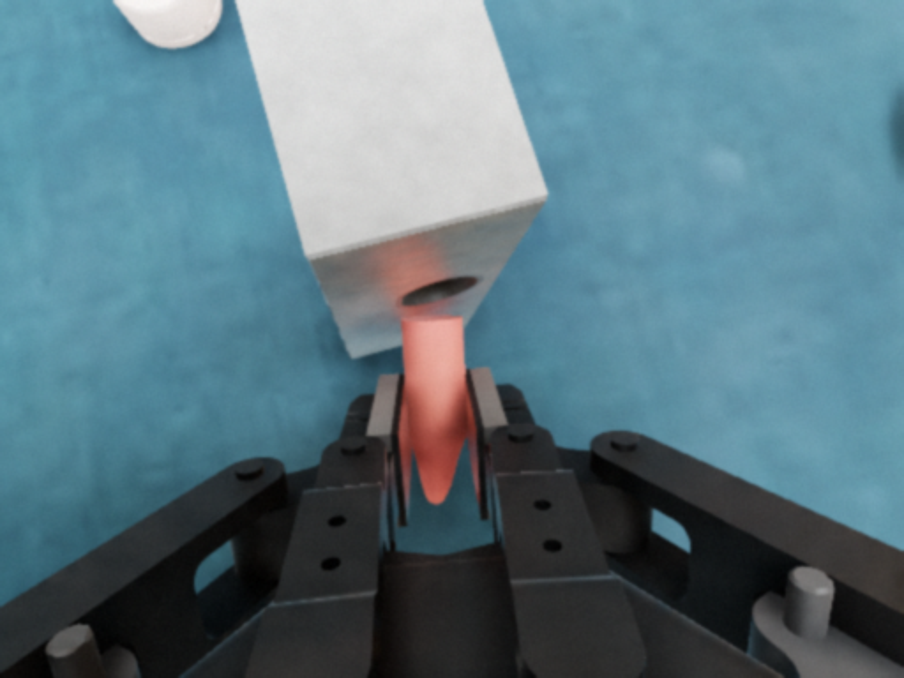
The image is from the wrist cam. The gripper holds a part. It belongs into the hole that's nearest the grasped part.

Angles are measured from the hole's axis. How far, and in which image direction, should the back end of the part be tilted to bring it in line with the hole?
14° to the right
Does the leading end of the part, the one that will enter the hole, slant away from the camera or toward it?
toward
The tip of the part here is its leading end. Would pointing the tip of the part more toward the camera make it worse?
Yes
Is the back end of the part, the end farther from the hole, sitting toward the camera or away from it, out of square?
Away from it
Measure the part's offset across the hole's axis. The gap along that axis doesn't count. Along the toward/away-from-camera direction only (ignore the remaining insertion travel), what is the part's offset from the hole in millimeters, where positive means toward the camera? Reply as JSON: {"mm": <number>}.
{"mm": -13}
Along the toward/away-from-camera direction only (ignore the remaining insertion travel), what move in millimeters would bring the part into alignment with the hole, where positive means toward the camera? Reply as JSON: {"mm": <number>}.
{"mm": 13}
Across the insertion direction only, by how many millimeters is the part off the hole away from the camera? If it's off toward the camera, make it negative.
+13 mm
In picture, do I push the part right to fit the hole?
Yes
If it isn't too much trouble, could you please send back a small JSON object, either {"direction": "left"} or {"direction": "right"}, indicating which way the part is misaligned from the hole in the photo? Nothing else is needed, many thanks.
{"direction": "left"}
